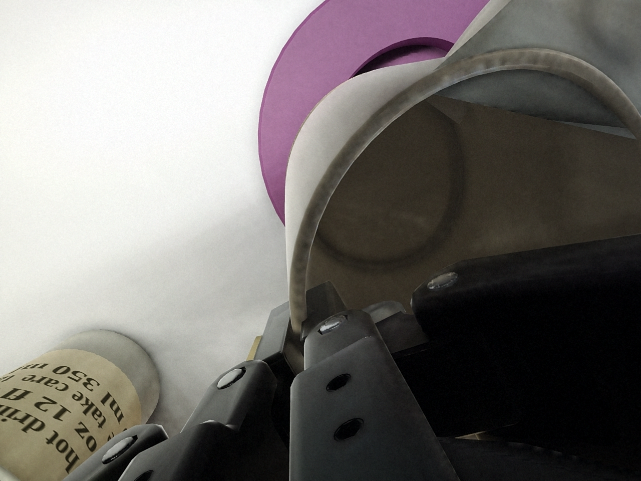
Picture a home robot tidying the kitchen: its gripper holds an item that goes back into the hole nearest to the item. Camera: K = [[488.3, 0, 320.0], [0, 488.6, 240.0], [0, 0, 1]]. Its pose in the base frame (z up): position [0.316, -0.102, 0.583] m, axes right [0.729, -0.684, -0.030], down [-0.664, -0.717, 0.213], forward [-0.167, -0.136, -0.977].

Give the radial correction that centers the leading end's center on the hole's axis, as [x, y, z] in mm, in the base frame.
[23.1, -1.8, 0.0]
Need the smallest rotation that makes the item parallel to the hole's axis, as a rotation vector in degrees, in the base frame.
[-10, -1, 0]
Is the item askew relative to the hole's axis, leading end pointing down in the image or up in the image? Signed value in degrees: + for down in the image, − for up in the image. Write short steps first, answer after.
Leading end at (382, 179)
50 mm back along its center line: (419, 212)
If it were straight, that would be at (398, 194)
The difference has a component of 18.9 px down in the image
At about 3.26 px/mm, that's 18.9 / 3.26 = 5.8 mm
Its back end leans asin(5.8 / 50) = 7° that way, so its leading end points up in the image
So: -7
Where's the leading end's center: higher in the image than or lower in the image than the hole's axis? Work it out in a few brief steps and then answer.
Leading end at (382, 179), hole at (418, 141)
Gap along the axis ≈ 26.3 mm
Pushed straight in, it lands at (377, 173)
Its miss has a component of 32.5 px down in the image
Scale that way ≈ 2.24 px/mm
Offset = 32.5 / 2.24 = 14.5 mm
So: lower
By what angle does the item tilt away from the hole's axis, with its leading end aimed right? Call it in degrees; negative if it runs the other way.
-8
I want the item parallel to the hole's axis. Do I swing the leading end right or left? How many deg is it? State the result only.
right, 8°
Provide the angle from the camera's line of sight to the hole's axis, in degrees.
9°
